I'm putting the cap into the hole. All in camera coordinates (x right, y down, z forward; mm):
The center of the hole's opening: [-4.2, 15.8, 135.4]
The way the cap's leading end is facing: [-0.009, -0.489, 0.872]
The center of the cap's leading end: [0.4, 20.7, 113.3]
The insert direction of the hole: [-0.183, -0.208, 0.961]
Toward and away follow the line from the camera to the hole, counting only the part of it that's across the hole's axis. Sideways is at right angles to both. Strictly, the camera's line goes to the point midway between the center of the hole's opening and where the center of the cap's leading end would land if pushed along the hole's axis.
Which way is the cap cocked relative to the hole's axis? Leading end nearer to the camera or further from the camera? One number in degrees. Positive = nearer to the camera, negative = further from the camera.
12
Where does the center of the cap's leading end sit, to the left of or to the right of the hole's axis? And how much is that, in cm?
0.0 cm
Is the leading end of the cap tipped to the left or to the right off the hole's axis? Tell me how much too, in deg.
16° right
